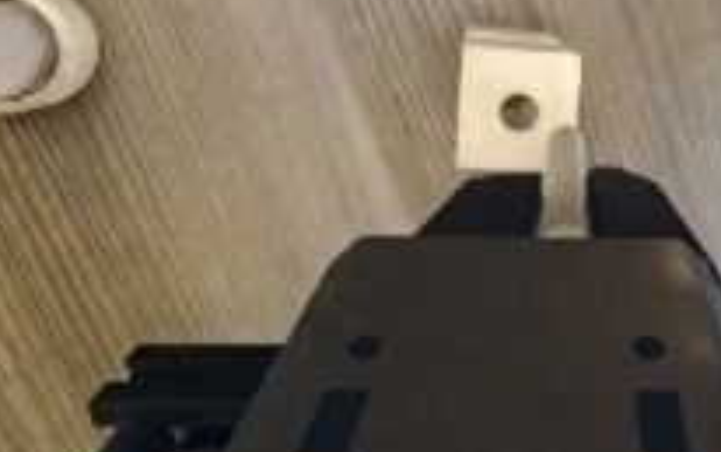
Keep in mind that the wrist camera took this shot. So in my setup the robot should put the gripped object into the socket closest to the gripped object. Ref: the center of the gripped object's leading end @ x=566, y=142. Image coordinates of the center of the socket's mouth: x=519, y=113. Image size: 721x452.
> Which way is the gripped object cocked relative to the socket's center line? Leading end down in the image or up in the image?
Up
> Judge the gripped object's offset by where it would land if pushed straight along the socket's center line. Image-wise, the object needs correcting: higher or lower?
Higher
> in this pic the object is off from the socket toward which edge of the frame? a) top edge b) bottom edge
b
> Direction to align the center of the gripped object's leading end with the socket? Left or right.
Left
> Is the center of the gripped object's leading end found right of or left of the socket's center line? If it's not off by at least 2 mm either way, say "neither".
Right
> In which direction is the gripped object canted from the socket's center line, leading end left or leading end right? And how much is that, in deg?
9° right
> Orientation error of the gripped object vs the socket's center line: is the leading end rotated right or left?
Right
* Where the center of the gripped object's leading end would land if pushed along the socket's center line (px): x=558, y=130
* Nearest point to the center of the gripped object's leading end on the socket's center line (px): x=523, y=123
